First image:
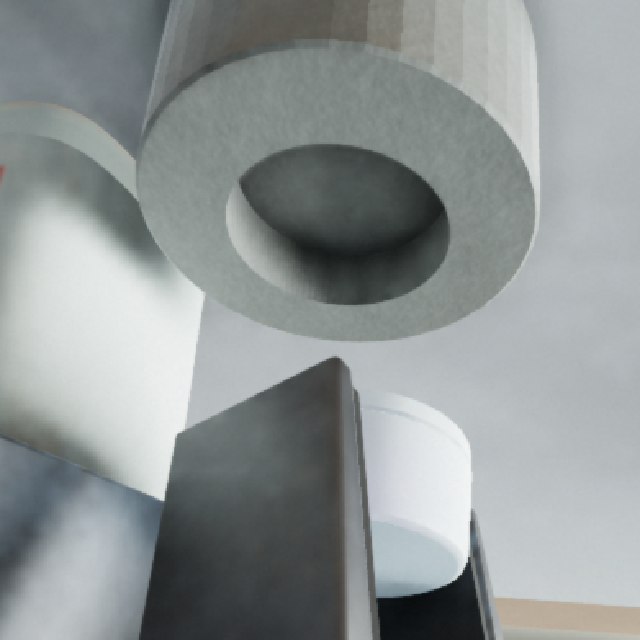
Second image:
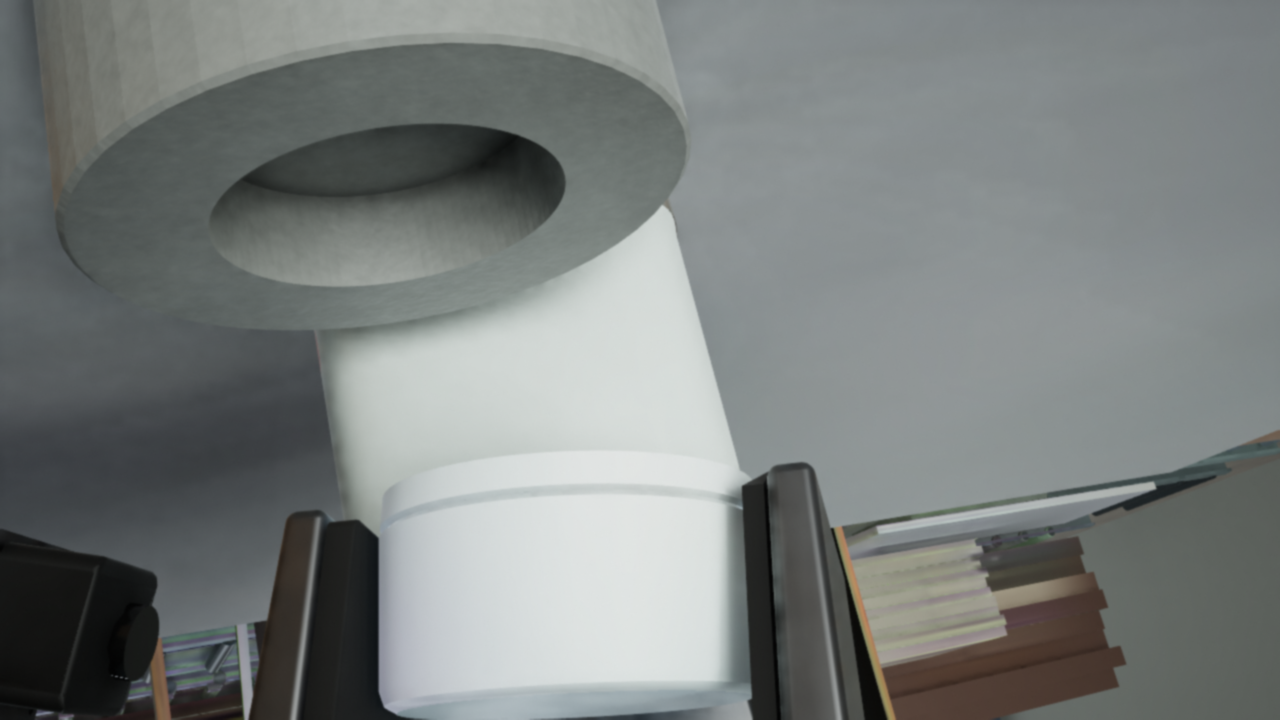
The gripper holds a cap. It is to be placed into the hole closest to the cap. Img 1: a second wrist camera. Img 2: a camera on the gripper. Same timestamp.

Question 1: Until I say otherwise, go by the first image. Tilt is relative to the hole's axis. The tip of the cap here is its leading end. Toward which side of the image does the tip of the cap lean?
Right

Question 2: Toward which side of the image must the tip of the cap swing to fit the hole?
Left

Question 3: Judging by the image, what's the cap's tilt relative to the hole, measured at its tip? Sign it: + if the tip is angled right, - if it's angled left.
3°

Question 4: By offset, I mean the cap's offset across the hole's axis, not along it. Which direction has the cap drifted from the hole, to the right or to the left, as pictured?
It has drifted to the right.

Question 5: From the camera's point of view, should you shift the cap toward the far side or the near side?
The near side

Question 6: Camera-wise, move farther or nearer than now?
Nearer

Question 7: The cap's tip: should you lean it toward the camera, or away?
toward
